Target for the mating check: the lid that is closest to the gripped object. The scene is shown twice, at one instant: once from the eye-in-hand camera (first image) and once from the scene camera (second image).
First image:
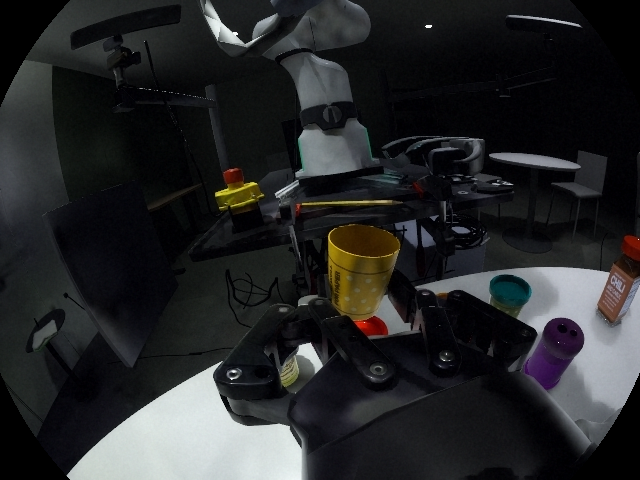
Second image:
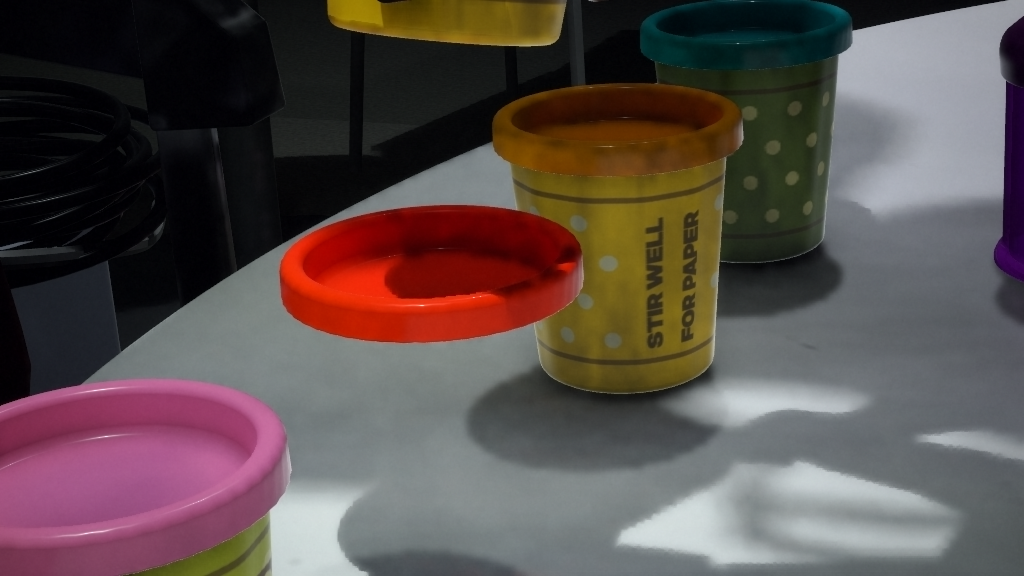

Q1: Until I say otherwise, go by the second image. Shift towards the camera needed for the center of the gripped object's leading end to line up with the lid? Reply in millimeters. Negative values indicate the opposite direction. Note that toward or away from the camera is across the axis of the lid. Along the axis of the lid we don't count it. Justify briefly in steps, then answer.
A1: The second image: lower end at [442, 36], lid at [430, 251]
The first image: lower end at [354, 304], lid at [358, 332]
Let g be the gap along the axis, d the offset away from the second image's camera, and s the offset to the right in the second image
s ≈ 4.5 mm
In the second image it looks 34.3 mm out along the axis: 0.94 g + 0.33 d = 34.3
In the first image it looks -0.9 mm across the axis (right is positive): 0.84 d + 0.55 s = -0.9
Solving: g = 37.9 mm, d = -4.0 mm
Final answer: -4.0
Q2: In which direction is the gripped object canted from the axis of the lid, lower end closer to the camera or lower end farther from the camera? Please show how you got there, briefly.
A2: If it were straight, the gripped object would be seen about 77° from end-on
It's seen about 86° from end-on
Its rear end leans 86 - 77 = 9° farther from the camera, so its lower end points closer to the camera
Final answer: Closer
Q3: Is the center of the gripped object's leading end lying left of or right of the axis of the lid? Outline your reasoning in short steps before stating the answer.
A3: Lower end at [442, 36], lid at [430, 251]
Gap along the axis ≈ 37.8 mm
Pushed straight in, it lands at [458, 257]
Its miss has a component of 27.1 px right
Scale that way ≈ 5.97 px/mm
Offset = 27.1 / 5.97 = 4.5 mm
Final answer: Right
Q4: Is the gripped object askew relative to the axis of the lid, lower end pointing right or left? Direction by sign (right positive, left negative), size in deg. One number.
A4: -9
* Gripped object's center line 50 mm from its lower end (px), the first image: [363, 246]
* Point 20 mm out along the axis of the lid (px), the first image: [356, 316]
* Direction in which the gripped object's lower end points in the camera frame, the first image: [-0.05, 0.89, 0.45]
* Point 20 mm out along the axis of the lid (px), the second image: [422, 137]
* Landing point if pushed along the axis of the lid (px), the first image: [358, 337]
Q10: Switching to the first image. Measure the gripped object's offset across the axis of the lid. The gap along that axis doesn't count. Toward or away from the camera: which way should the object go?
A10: Away from the camera
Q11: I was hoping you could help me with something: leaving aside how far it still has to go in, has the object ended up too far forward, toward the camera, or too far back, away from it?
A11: forward
